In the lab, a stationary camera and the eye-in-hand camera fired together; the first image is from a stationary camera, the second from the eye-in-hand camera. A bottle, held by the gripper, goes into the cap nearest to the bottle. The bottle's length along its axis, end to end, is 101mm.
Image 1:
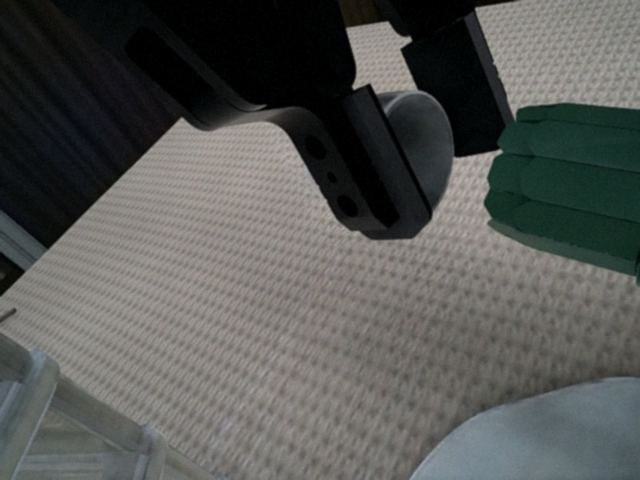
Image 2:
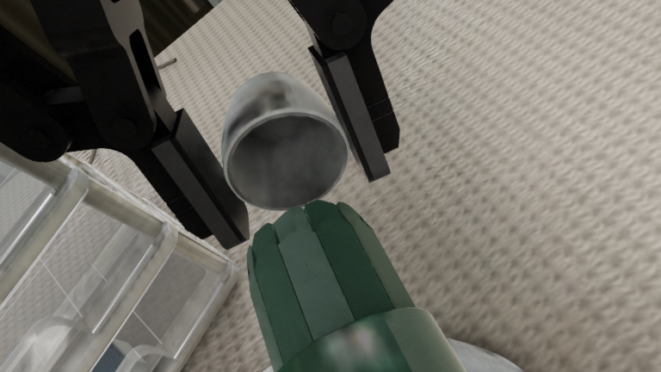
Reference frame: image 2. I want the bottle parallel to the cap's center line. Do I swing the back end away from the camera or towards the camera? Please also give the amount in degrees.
Towards, 10°
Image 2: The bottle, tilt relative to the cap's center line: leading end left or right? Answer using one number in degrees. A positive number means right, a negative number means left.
-6
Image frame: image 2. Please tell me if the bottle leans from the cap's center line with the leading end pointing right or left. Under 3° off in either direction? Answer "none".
Left
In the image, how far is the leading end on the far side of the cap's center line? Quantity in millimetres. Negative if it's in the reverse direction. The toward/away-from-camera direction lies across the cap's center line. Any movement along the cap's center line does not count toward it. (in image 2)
0.5
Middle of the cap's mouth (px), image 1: (415, 160)
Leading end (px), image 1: (510, 170)
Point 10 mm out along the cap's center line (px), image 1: (445, 162)
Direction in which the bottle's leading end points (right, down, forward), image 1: [-0.75, -0.27, 0.60]
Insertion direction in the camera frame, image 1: [-0.66, -0.16, 0.73]
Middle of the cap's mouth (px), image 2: (289, 165)
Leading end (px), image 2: (303, 238)
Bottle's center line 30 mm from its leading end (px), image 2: (350, 349)
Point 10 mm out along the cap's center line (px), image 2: (295, 186)
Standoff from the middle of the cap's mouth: 29.7 mm
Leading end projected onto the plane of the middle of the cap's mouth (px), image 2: (283, 168)
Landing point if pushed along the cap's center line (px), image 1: (411, 164)
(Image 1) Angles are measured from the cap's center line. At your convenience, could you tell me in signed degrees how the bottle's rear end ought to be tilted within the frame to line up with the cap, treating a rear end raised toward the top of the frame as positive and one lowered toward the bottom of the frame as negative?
+7°
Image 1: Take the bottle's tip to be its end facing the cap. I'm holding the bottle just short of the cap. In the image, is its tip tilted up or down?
Up
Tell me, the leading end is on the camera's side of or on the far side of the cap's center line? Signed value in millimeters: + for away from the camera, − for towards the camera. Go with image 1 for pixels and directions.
-1.6
